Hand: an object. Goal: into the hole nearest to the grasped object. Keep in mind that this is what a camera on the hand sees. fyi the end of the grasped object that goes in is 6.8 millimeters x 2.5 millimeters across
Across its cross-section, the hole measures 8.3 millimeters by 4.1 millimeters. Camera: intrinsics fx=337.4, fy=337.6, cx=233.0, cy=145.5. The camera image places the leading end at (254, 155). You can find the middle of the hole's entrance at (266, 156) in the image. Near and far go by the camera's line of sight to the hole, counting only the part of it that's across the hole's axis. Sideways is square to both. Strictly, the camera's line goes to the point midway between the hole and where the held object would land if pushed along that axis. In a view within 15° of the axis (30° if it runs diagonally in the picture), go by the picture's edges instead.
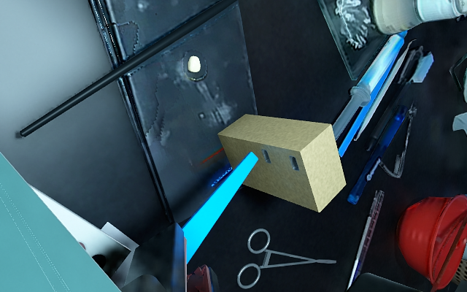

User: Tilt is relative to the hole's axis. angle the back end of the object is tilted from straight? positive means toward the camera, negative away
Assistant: +16.6°

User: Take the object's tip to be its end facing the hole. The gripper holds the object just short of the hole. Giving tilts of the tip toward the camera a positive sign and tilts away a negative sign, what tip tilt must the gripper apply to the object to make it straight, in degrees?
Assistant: +16.6°

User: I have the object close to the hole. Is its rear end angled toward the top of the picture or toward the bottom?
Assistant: Bottom

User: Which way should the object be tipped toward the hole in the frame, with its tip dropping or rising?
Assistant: dropping

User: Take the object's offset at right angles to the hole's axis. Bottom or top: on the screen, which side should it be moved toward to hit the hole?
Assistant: bottom

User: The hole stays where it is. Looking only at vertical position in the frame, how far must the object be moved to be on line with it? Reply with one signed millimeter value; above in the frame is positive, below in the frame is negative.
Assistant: -5 mm

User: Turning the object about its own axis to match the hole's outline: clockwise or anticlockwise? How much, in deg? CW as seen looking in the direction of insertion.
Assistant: Hard to tell from this view: probably between 46.0° clockwise and 10.0° clockwise. A closer look or another angle would help.

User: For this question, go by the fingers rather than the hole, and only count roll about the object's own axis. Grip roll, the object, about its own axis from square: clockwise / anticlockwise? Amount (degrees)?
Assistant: Hard to tell from this view: somewhere between 6.0° clockwise and 31.0° anticlockwise. I'd look again from closer, or from another side.

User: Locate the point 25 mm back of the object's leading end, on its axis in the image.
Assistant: (231, 184)

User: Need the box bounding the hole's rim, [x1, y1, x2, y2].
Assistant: [261, 149, 270, 163]

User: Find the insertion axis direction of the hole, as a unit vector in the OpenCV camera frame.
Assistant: [0.71, -0.53, 0.47]

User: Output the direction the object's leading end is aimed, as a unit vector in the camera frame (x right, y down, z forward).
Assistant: [0.47, -0.53, 0.70]

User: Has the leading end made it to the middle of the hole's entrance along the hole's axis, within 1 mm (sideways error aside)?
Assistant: No

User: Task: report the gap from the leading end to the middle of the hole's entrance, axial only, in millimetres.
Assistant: 6

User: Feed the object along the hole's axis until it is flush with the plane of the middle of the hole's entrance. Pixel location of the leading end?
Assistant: (262, 148)
